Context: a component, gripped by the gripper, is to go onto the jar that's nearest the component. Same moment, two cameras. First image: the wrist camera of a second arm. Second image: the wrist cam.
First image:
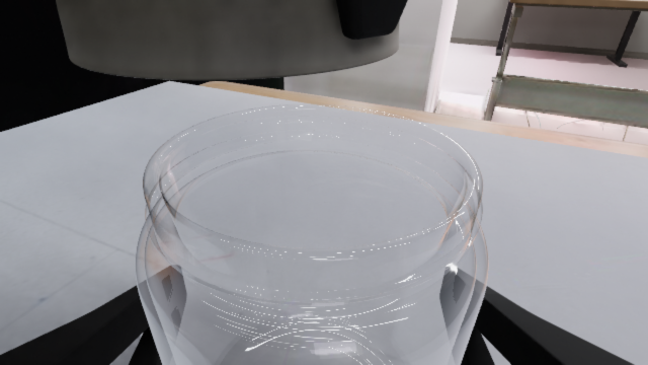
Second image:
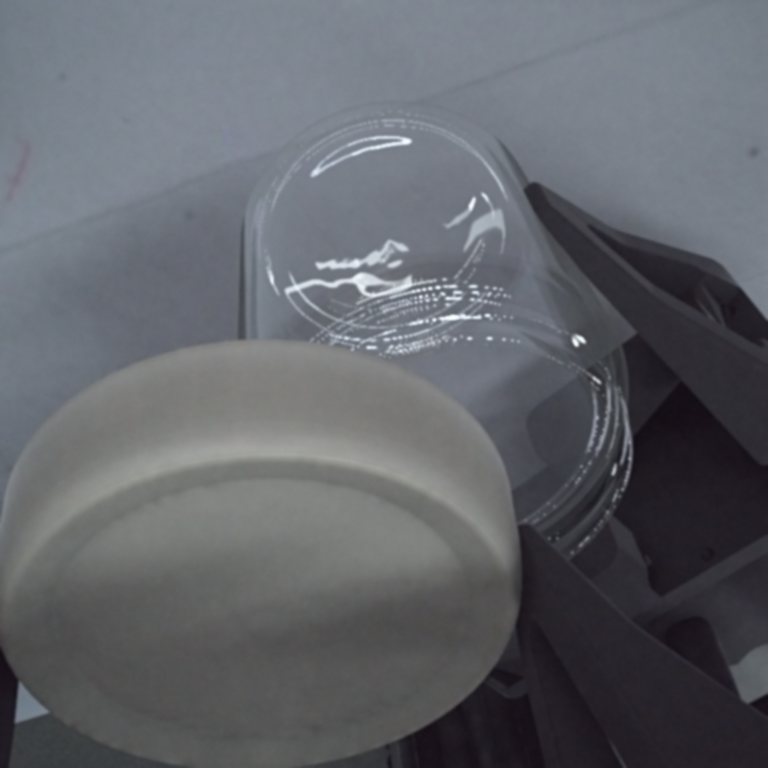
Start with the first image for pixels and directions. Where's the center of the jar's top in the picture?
[315, 150]
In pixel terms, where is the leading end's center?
[246, 43]
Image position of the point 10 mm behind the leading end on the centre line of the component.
[242, 3]
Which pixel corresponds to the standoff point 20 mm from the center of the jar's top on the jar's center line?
[316, 59]
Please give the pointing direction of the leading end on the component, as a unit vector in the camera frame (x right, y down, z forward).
[0.00, 0.87, 0.50]
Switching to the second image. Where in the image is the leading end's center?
[266, 540]
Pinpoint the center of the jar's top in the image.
[452, 490]
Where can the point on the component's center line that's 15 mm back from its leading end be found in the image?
[267, 612]
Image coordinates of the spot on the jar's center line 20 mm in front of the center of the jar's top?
[472, 568]
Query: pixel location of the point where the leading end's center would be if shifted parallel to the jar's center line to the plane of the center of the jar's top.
[264, 468]
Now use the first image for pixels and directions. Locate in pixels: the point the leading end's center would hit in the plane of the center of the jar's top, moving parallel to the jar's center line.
[251, 105]
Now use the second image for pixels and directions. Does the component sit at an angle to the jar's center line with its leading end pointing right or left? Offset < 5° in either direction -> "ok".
ok
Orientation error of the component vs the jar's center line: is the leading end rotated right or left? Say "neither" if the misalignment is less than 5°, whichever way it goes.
neither
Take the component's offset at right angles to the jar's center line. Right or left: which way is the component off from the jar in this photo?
It's off to the left.
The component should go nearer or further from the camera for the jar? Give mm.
Further, 13.2 mm.
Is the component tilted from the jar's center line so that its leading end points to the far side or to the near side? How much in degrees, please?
0.8° to the near side
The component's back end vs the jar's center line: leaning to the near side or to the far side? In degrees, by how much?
0.8° to the far side
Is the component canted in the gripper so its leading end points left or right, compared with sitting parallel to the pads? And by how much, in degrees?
0.3° right
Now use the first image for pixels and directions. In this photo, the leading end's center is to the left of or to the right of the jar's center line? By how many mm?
16.3 mm left
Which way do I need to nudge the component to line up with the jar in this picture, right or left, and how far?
Right, 16.3 mm
